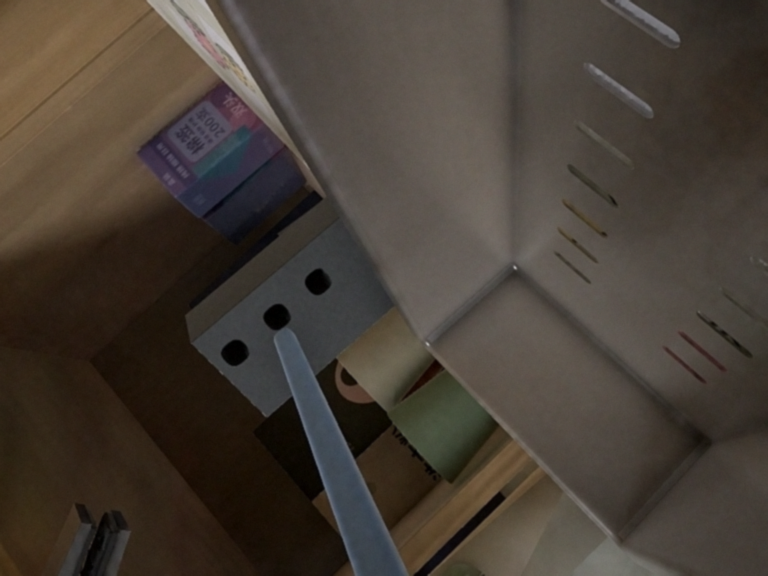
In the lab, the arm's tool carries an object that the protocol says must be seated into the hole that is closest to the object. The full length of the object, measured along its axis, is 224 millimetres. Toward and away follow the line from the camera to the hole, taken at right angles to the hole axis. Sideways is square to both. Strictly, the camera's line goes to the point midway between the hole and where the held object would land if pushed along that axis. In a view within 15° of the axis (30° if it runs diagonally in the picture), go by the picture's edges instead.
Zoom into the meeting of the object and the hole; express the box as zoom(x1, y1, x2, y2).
zoom(190, 270, 320, 400)
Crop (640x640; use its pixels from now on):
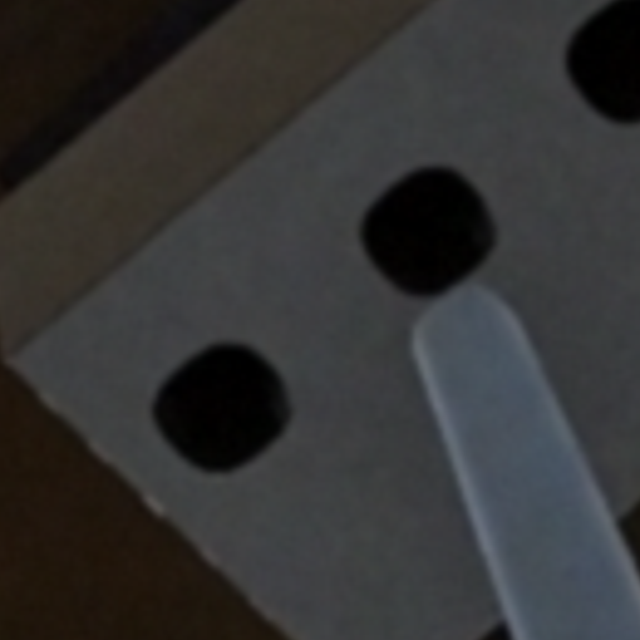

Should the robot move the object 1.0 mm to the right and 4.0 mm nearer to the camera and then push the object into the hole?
No. That move goes the wrong way. Swing the object's tail end 4 degrees to the right and 3 degrees nearer to the camera, pivoting on its leading end. Move the object 1.0 mm to the right and 4.0 mm further from the camera. Then guide it straight in.

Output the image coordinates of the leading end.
x=463, y=327

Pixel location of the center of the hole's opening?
x=429, y=232

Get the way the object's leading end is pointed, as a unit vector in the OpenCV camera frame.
[-0.31, -0.35, 0.89]

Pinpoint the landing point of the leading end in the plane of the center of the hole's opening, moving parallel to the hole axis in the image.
x=378, y=184
